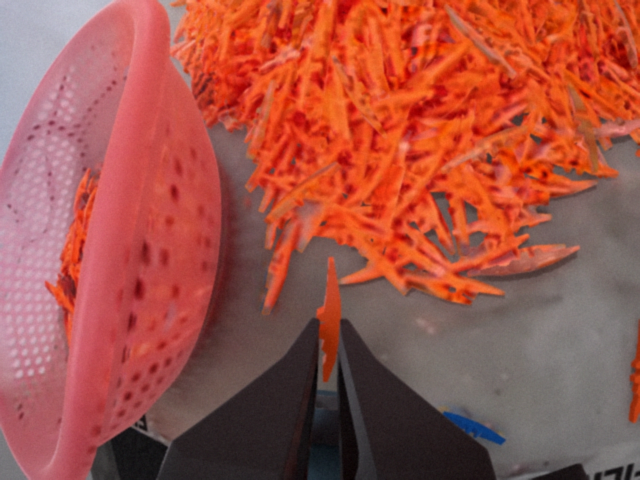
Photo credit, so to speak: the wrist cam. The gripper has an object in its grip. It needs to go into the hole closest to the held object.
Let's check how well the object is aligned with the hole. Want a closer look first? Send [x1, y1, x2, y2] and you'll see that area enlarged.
[260, 280, 420, 440]
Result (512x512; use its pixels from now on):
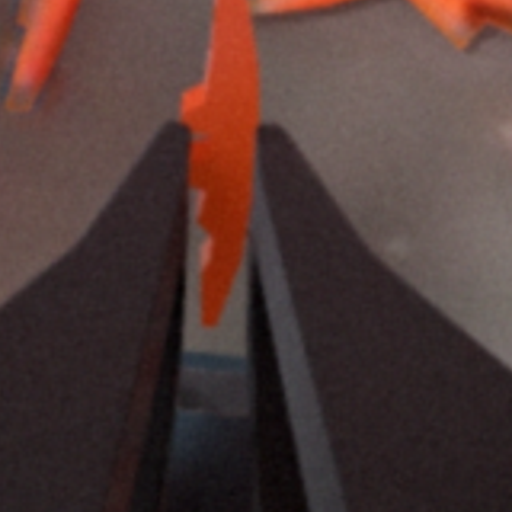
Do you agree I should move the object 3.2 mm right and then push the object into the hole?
No. Tilt the object's tail end 4° right, pivoting on its leading end. Then make that move, and slide it straight in.
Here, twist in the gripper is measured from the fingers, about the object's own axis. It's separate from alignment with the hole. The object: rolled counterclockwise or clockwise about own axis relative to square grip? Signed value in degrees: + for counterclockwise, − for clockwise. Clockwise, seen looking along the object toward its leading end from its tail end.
1
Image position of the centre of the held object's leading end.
(209, 314)
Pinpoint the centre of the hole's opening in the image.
(221, 392)
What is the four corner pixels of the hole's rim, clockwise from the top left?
(180, 368), (263, 377), (264, 416), (177, 408)
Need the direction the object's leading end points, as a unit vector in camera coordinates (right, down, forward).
[-0.05, 0.98, 0.22]
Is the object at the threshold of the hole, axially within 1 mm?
no
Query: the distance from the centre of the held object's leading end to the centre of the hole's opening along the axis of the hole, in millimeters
12.6
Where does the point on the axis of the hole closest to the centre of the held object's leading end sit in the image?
(236, 316)
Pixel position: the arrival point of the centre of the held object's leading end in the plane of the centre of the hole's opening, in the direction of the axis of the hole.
(196, 390)
